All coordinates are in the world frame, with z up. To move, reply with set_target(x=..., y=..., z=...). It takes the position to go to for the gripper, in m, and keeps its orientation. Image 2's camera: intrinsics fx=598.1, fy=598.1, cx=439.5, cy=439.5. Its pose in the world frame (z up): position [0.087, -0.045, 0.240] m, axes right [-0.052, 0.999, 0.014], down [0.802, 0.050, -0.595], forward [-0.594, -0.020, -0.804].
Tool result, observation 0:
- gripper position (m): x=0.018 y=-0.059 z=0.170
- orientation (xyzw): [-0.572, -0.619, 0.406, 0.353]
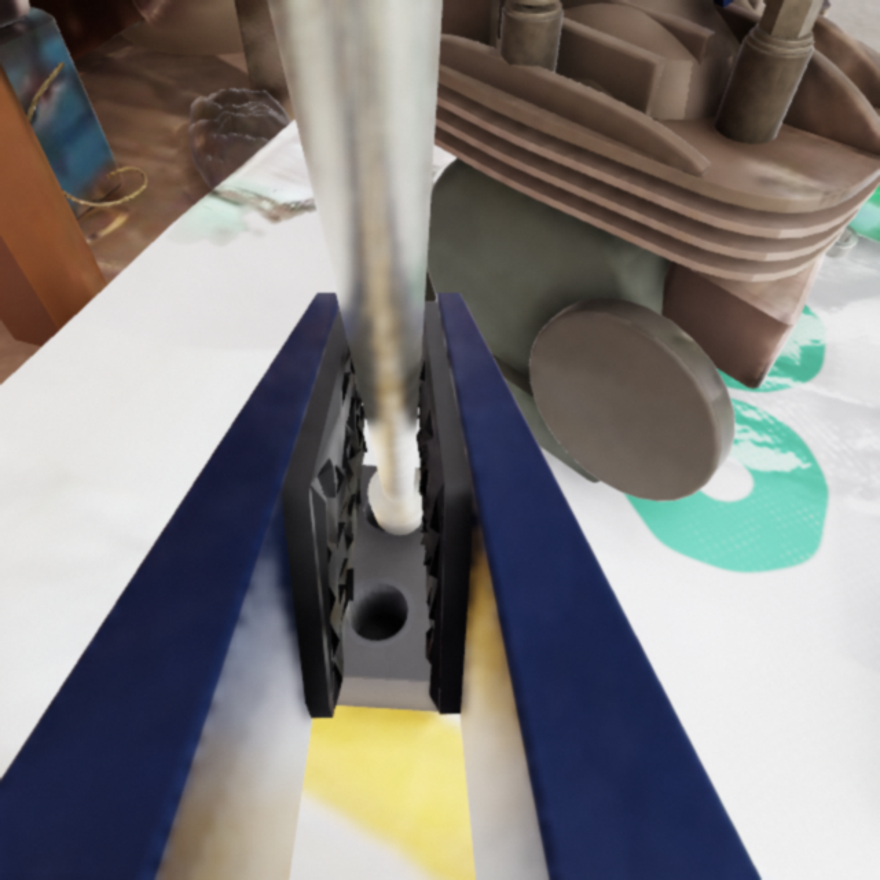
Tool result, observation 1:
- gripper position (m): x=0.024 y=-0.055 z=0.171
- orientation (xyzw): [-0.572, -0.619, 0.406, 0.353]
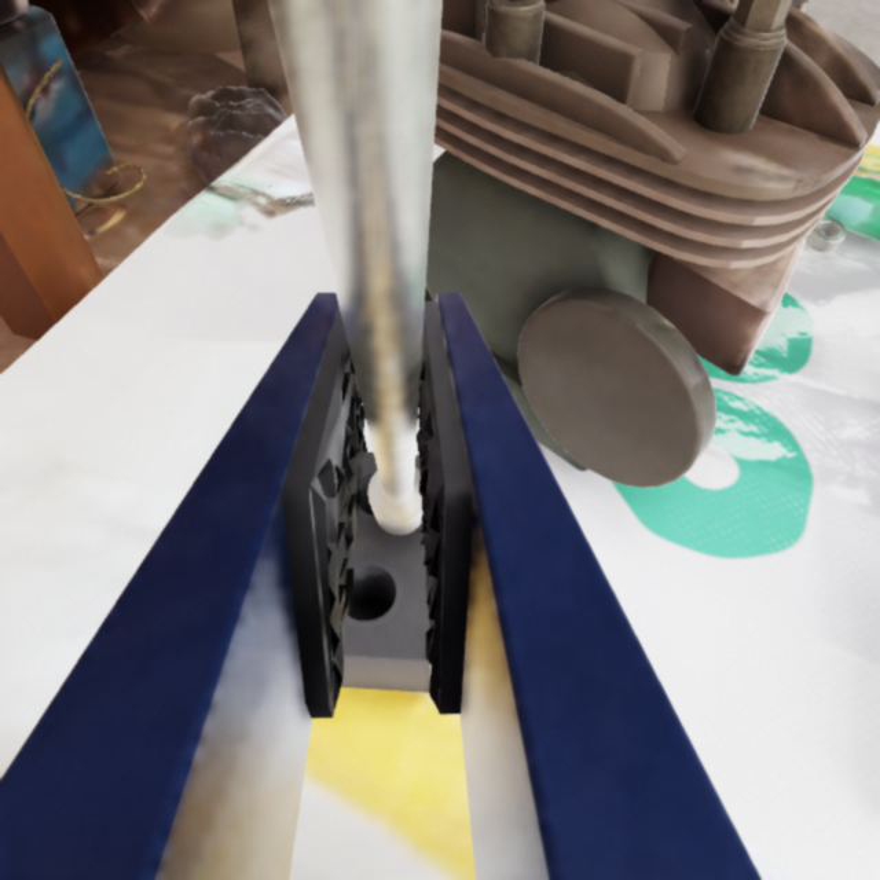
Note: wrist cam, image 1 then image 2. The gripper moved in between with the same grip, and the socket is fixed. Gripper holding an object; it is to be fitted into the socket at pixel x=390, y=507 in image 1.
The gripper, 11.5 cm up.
set_target(x=0.024, y=-0.055, z=0.286)
